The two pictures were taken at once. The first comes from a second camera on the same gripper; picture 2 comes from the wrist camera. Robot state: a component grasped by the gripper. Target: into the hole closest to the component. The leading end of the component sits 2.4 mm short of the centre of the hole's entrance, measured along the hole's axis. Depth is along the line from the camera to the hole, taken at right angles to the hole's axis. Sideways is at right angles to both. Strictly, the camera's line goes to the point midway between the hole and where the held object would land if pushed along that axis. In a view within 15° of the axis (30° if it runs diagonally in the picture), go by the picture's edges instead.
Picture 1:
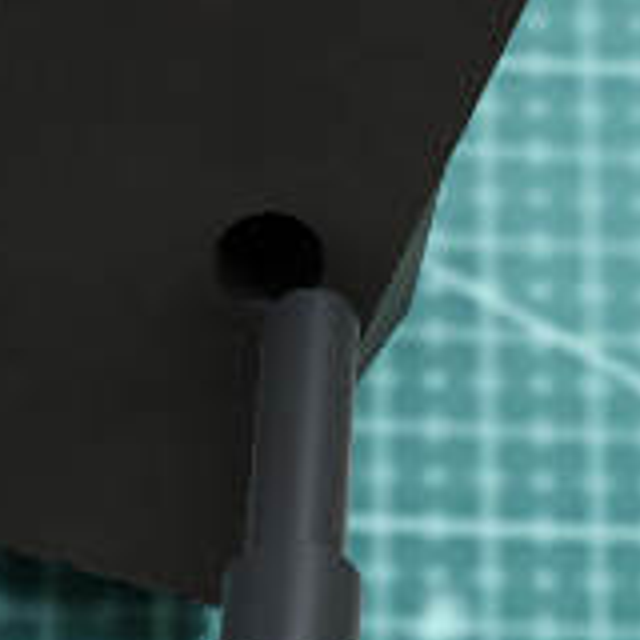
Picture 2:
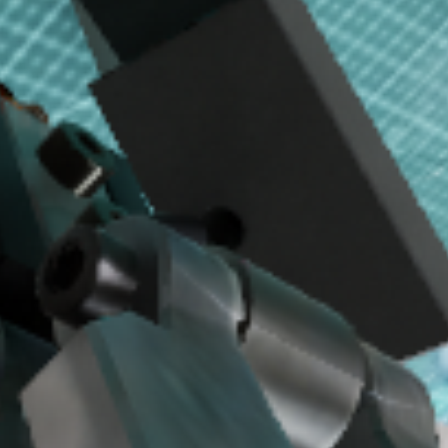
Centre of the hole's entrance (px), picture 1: x=269, y=261
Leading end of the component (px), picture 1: x=311, y=314
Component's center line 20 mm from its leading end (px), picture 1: x=296, y=547
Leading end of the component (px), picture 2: x=191, y=235
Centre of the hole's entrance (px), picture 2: x=220, y=231
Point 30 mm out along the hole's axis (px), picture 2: x=154, y=271
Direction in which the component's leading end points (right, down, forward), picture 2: [0.59, 0.14, 0.80]
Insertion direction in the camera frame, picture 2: [0.49, -0.05, 0.87]
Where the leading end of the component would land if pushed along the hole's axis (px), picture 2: x=196, y=232
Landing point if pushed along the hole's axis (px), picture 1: x=310, y=293
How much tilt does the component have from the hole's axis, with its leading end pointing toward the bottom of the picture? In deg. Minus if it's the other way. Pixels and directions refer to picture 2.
13
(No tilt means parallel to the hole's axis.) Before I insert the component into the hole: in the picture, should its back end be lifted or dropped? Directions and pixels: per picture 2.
Dropped
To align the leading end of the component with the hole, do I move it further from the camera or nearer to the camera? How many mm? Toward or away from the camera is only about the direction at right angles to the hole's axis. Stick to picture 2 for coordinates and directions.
Nearer, 4 mm
